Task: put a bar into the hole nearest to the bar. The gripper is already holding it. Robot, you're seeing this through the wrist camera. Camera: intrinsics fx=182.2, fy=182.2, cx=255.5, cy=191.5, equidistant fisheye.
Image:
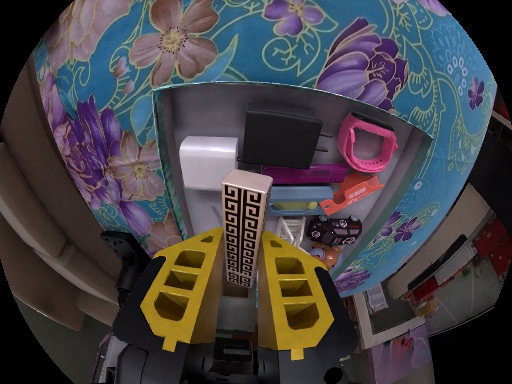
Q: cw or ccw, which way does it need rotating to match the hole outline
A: ccw
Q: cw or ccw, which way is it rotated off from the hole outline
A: cw
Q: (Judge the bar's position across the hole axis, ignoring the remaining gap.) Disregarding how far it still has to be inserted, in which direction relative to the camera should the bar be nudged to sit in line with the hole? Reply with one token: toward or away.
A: toward
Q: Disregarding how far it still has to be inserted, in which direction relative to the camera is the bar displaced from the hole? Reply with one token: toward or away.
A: away
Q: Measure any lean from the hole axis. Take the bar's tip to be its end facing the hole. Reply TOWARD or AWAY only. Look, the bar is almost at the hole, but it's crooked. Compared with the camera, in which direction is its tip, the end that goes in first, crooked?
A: TOWARD
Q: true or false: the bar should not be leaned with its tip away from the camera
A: false
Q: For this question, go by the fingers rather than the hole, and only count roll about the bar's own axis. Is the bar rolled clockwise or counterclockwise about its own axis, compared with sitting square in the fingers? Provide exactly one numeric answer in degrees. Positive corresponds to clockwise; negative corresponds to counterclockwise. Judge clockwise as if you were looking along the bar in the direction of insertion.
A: 16
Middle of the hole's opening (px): (235, 287)
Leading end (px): (241, 278)
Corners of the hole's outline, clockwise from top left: (222, 277), (249, 279), (248, 298), (219, 295)
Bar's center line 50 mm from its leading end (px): (244, 231)
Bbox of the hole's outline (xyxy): [219, 277, 249, 298]
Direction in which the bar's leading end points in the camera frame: [-0.08, 0.82, 0.57]
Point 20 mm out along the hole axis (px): (234, 277)
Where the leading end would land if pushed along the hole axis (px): (241, 283)
